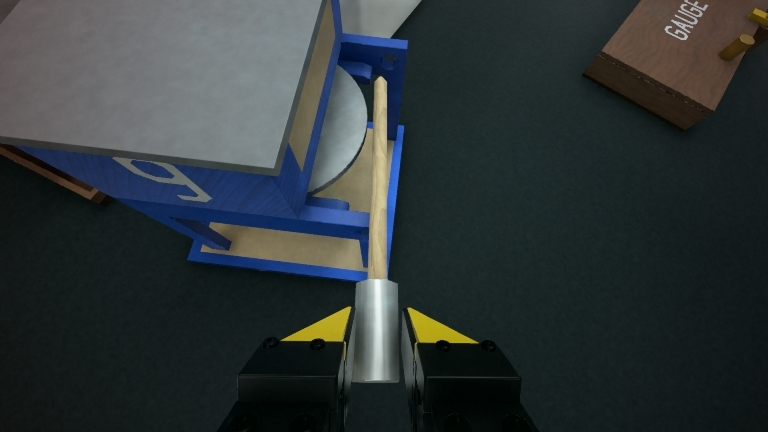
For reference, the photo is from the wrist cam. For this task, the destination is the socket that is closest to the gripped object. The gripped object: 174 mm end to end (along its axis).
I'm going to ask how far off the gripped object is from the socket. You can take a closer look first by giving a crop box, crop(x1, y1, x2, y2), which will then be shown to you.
crop(340, 30, 440, 130)
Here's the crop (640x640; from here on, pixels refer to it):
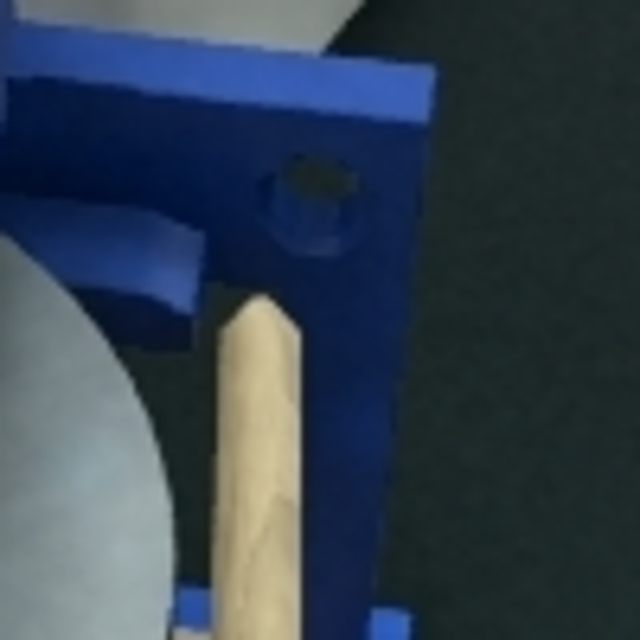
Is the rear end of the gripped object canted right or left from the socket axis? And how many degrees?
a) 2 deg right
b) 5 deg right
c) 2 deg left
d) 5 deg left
b
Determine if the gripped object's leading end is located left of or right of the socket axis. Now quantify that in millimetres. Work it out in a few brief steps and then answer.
Leading end at (261,311), socket at (315,207)
Gap along the axis ≈ 12.2 mm
Pushed straight in, it lands at (275,222)
Its miss has a component of 37.5 px left
Scale that way ≈ 9.64 px/mm
Offset = 37.5 / 9.64 = 3.9 mm
=> Left, 3.9 mm
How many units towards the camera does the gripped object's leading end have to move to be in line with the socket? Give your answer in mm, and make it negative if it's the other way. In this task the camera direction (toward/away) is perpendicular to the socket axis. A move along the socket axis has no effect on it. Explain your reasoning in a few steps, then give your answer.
Leading end at (261,311), socket at (315,207)
Gap along the axis ≈ 12.2 mm
Pushed straight in, it lands at (275,222)
Its miss has a component of 22.0 px farther from the camera
Scale that way ≈ 7.93 px/mm
Offset = 22.0 / 7.93 = 2.8 mm
=> 2.8
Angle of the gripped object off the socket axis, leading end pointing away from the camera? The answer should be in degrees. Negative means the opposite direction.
11
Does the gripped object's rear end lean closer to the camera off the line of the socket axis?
Yes
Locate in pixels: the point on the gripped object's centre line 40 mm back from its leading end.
(256,584)
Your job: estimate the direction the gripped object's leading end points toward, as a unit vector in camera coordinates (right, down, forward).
[0.01, -0.86, 0.51]
